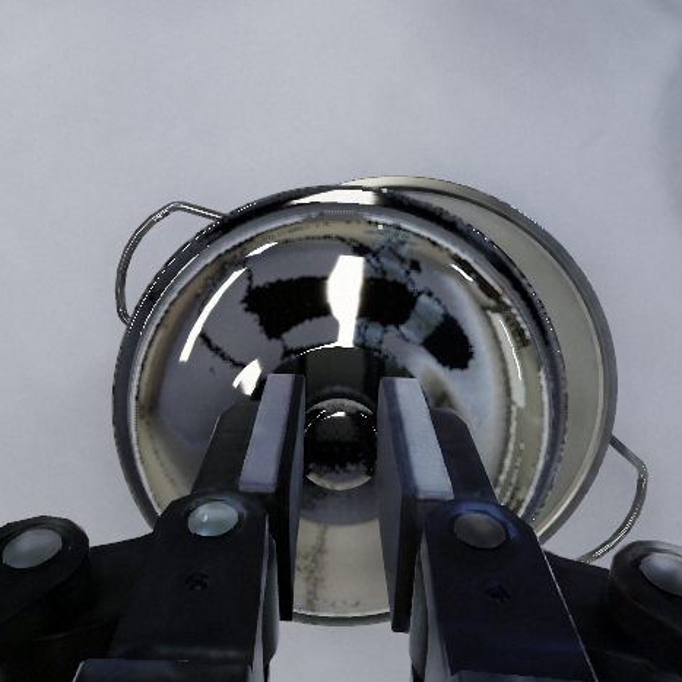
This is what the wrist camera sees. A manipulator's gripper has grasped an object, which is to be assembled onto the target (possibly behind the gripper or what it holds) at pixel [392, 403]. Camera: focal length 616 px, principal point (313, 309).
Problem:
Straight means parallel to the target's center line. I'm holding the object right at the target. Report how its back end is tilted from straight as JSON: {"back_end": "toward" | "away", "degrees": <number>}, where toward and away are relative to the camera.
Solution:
{"back_end": "toward", "degrees": 3}
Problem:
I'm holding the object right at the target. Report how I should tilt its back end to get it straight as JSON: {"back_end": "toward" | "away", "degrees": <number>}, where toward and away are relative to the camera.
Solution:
{"back_end": "away", "degrees": 3}
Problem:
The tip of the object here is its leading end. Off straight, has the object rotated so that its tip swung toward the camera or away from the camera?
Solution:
Away from the camera
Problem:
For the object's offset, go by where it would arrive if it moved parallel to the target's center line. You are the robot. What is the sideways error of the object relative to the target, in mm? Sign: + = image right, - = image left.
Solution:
-12 mm
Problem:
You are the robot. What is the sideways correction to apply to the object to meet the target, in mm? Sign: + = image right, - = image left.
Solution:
+12 mm
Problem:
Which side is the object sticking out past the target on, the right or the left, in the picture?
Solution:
left
